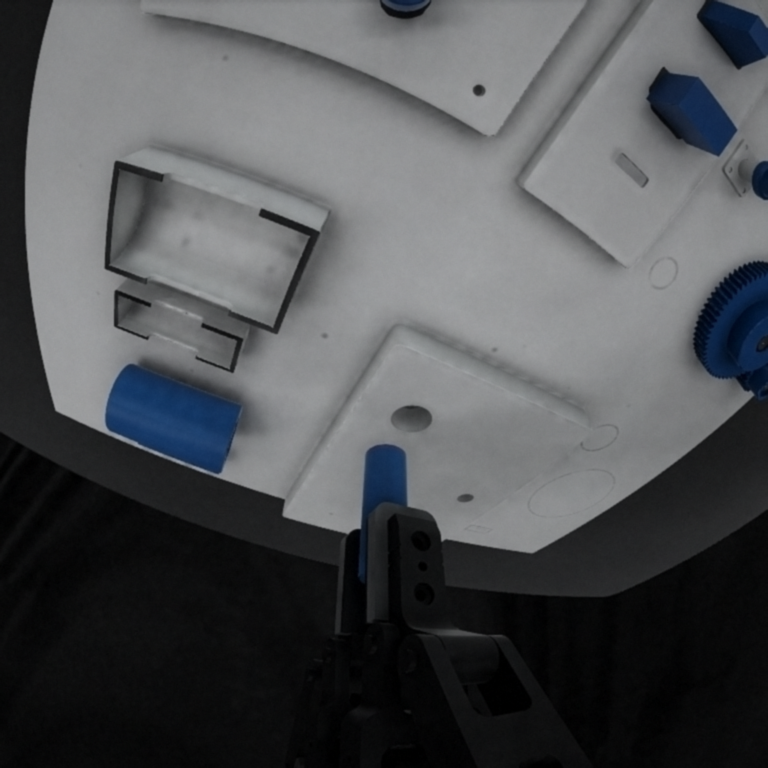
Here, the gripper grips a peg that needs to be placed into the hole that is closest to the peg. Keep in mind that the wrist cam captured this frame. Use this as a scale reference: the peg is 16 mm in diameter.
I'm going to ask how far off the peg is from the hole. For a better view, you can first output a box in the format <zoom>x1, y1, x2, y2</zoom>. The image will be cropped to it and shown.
<zoom>300, 370, 460, 530</zoom>
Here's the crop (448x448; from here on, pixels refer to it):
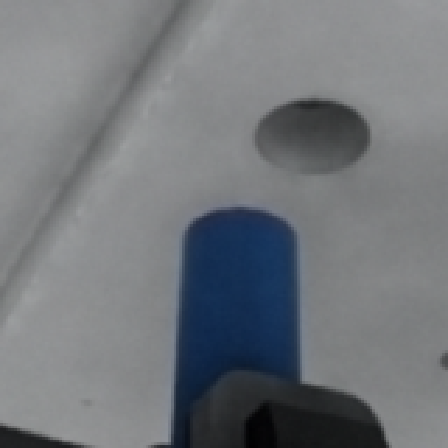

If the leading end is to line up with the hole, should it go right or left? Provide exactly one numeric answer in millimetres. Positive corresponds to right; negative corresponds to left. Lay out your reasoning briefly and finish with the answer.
Leading end at [240, 240], hole at [312, 139]
Gap along the axis ≈ 16.8 mm
Pushed straight in, it lands at [242, 148]
Its miss has a component of 69.8 px left
Scale that way ≈ 6.81 px/mm
Offset = 69.8 / 6.81 = 10.2 mm
Answer: +10.2

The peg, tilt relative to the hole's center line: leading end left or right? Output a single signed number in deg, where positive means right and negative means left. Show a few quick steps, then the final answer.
Leading end at [240, 240]
10 mm back along its center line: [239, 301]
If it were straight, that would be at [238, 301]
The difference has a component of 0.7 px right
At about 7.58 px/mm, that's 0.7 / 7.58 = 0.1 mm
Its tail end leans asin(0.1 / 10) = 1° that way, so its leading end points left
Answer: -1
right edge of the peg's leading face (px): [298, 240]
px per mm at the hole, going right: 6.8
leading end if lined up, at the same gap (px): [315, 232]
